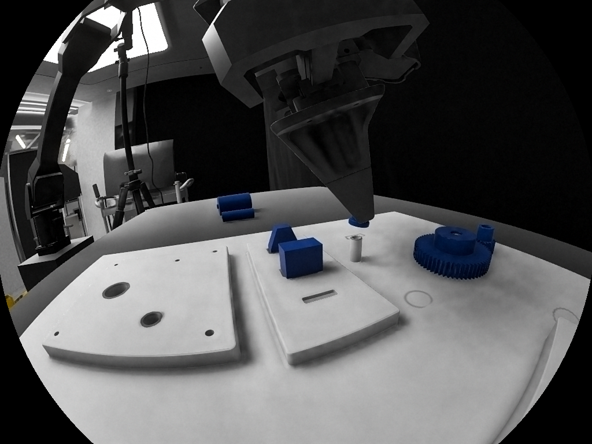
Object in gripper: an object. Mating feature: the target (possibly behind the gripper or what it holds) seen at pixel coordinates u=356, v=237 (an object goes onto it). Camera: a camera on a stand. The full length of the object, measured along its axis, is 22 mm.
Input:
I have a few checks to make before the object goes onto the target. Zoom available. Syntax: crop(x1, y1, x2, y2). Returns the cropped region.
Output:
crop(310, 170, 410, 270)
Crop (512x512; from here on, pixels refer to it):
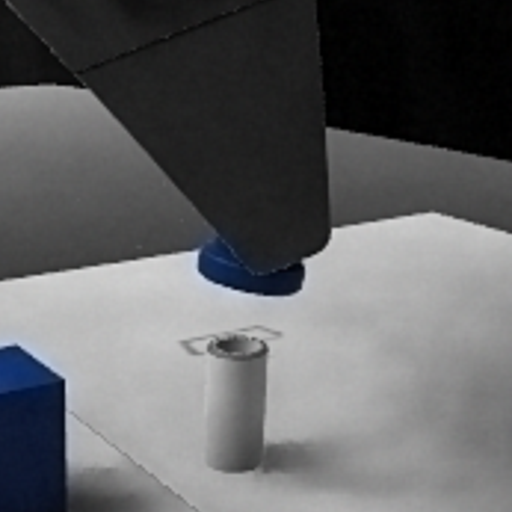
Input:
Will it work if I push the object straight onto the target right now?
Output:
No. Swing the object's tail end 10° to the left, pivoting on its lower end. Shift the object 1 mm to the left and 2 mm toward the viewer. Then slide it straight on.
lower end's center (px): [248, 279]
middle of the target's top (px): [237, 344]
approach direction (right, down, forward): [0.06, 0.96, 0.26]
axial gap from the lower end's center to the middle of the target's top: 9 mm
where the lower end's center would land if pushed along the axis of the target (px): [247, 340]
